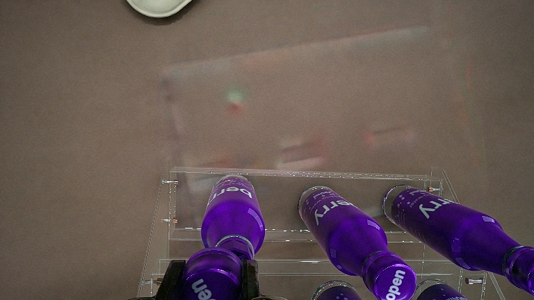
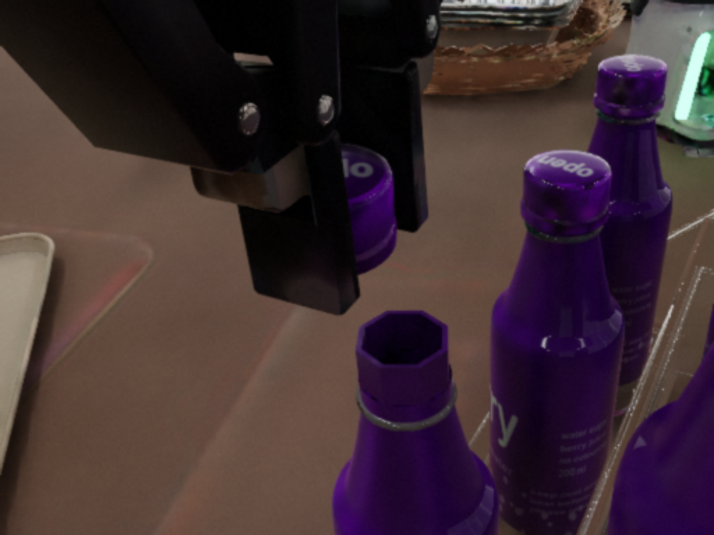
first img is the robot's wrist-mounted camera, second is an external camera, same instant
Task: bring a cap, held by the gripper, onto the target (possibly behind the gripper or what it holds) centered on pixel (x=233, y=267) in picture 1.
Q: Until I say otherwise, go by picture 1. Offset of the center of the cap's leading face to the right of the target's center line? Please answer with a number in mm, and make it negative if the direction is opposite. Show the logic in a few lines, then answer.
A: Leading end at (214, 275), target at (233, 267)
Gap along the axis ≈ 31.8 mm
Pushed straight on, it lands at (217, 249)
Its miss has a component of 17.3 px to the left
Scale that way ≈ 1.75 px/mm
Offset = 17.3 / 1.75 = 9.9 mm
=> -9.9
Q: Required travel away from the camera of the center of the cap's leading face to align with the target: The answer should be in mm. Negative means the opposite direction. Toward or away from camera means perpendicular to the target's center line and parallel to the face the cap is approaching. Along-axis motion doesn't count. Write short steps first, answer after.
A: Picture 1: leading end at (214, 275), target at (233, 267)
Picture 2: leading end at (330, 239), target at (402, 337)
Let g be the gap along the axis, d the offset away from picture 1's camera, and s the offset to the right in picture 1
s ≈ -9.8 mm
In picture 1 it looks 3.1 mm out along the axis: 0.42 g + 0.91 d + 0.05 s = 3.1
In picture 2 it looks 22.8 mm out along the axis: 0.78 g - 0.32 d + 0.54 s = 22.8
Solving: g = 31.6 mm, d = -10.7 mm
=> 10.7
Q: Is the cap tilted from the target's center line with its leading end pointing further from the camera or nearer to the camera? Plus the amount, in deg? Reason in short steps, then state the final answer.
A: If it were straight, the cap would be seen about 26° from end-on
It's seen about 31° from end-on
Its tail end leans 31 - 26 = 5° further from the camera, so its leading end points nearer to the camera
=> Nearer, 5°
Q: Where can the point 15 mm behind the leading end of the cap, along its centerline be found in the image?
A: (211, 294)
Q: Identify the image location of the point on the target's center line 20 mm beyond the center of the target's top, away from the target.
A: (233, 284)
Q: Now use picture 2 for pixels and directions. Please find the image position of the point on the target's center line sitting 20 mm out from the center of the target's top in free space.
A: (397, 270)
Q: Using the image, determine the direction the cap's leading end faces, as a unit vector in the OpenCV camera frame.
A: [0.04, 0.79, 0.61]
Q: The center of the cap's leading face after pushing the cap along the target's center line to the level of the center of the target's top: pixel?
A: (344, 349)
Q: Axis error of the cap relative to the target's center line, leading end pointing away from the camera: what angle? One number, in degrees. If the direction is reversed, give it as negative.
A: 4
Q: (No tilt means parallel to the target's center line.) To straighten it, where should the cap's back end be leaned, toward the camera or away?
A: It should be leaned away from the camera.
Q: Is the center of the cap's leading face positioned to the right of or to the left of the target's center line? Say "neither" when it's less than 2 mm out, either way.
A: Left
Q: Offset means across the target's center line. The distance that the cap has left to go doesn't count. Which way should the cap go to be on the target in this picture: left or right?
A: right
